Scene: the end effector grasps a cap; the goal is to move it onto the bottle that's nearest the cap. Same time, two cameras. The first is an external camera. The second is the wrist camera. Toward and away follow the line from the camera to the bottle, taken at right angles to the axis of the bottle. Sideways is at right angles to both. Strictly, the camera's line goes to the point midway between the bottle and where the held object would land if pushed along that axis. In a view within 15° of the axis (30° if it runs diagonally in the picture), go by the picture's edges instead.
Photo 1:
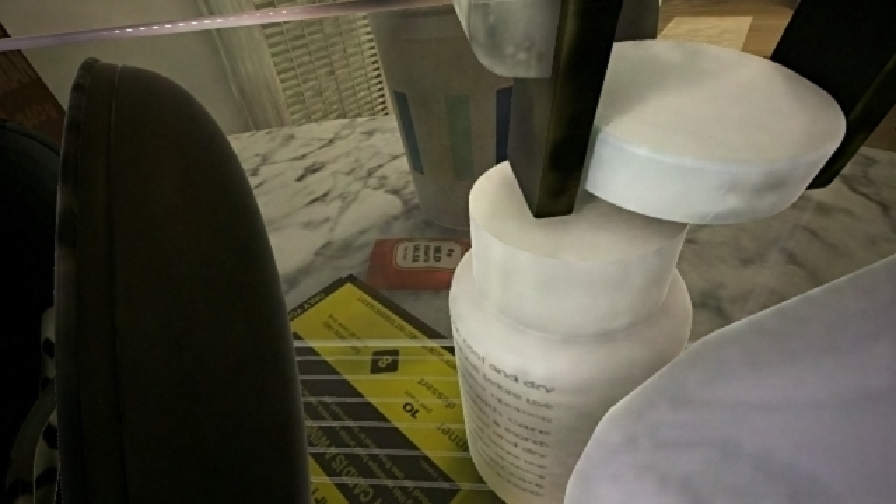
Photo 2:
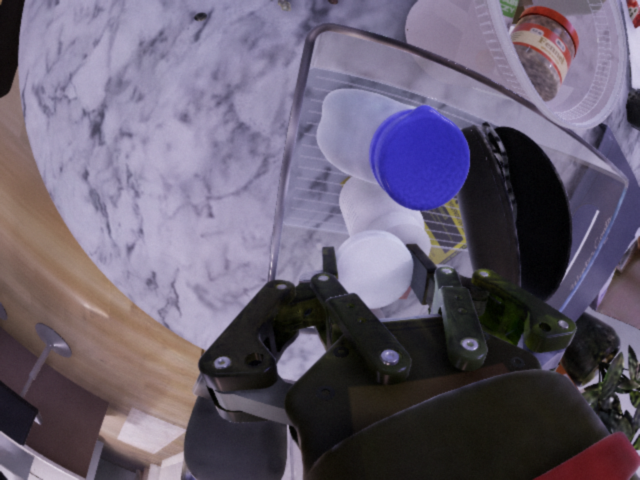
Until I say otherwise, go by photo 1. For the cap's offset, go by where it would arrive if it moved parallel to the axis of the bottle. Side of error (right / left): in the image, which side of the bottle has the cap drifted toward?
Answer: Right
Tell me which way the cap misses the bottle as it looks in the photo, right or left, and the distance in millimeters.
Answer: Right, 15.0 millimeters
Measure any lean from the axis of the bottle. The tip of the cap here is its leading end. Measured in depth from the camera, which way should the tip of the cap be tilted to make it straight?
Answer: Toward the camera
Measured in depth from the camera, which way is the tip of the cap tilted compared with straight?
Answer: Away from the camera
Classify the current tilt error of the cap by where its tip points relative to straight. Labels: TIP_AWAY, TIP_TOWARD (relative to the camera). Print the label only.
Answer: TIP_AWAY
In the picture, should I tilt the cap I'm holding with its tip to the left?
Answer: No
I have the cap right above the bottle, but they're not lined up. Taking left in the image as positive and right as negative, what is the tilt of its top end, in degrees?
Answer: -7°
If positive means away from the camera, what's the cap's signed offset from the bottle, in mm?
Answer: +13.7 mm
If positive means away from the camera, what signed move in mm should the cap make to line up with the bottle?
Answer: -13.7 mm
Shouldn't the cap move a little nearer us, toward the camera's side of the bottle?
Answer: Yes
